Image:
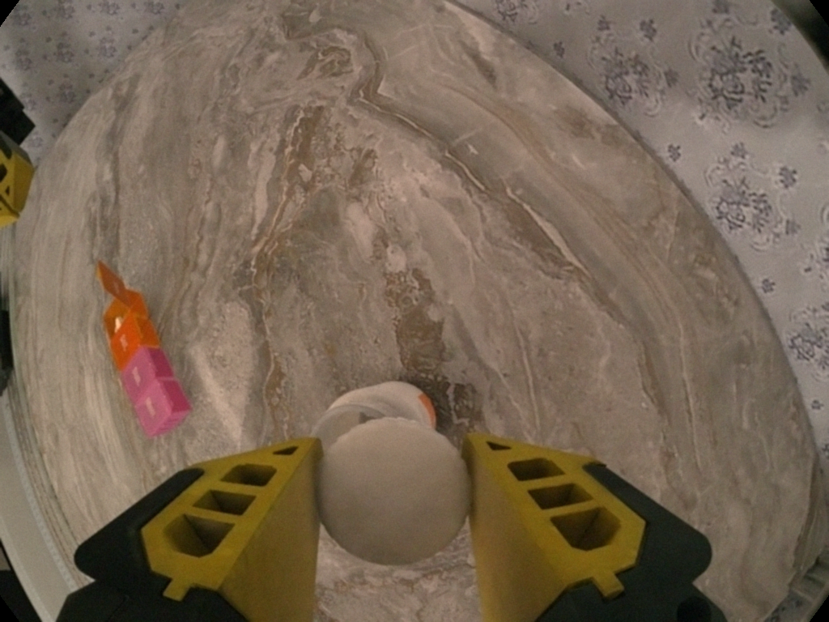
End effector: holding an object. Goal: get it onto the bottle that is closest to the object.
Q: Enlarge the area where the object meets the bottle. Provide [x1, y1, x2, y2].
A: [220, 252, 590, 622]
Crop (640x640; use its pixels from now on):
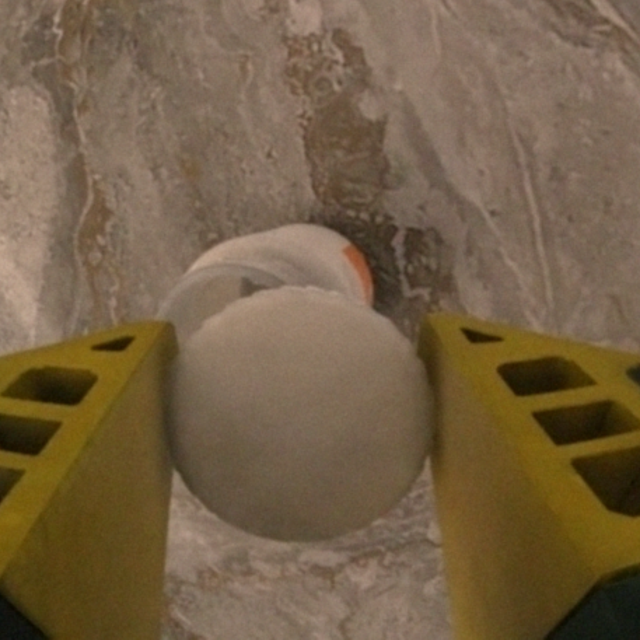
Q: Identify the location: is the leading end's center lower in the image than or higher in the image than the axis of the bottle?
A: lower
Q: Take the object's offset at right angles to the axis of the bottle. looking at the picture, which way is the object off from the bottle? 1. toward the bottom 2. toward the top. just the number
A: 1
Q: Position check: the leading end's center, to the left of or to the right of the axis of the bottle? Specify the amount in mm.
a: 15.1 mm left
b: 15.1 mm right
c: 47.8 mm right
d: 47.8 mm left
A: b
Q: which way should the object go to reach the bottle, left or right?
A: left
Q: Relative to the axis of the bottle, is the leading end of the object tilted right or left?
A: left
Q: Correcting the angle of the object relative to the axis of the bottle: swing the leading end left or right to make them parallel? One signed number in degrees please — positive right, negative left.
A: 10
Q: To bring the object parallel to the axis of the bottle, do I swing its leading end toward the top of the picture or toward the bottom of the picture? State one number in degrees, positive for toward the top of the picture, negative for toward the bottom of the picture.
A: 9
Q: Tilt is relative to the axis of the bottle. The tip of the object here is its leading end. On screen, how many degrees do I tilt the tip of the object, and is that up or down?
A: 9°, up
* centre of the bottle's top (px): [233, 352]
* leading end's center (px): [299, 403]
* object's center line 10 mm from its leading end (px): [298, 415]
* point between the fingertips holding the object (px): [297, 346]
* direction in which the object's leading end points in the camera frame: [-0.05, 0.30, 0.95]
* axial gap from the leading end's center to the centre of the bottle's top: 12.1 mm
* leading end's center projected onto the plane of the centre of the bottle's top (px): [310, 382]
